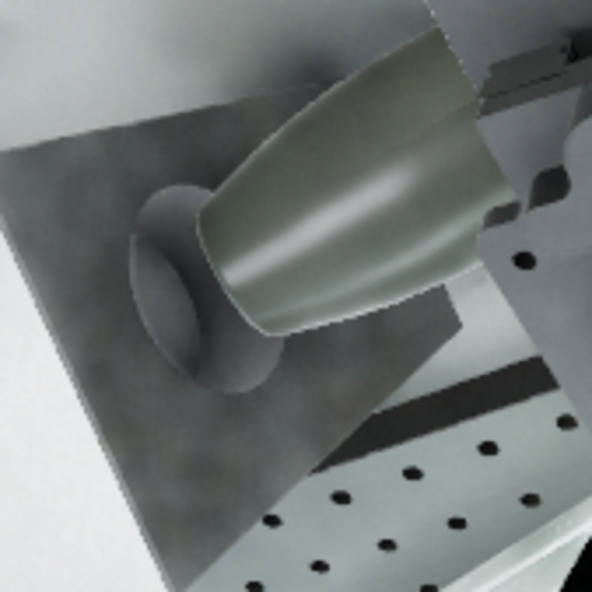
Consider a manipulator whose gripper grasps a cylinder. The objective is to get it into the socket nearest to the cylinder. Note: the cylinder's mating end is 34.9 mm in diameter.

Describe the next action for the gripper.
Swing the cylinder's rear end 7° toward the bottom of the picture and 23° nearer to the camera, pivoting on its leading end. Then guide it straight in.

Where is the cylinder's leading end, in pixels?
[234, 274]

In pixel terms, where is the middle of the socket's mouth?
[213, 286]

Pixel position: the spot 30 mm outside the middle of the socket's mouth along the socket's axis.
[361, 223]

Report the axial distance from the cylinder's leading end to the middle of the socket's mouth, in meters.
0.0048

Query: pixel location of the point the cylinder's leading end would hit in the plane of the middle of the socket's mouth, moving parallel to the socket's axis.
[211, 284]

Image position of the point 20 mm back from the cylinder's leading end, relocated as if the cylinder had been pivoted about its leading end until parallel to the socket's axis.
[332, 232]
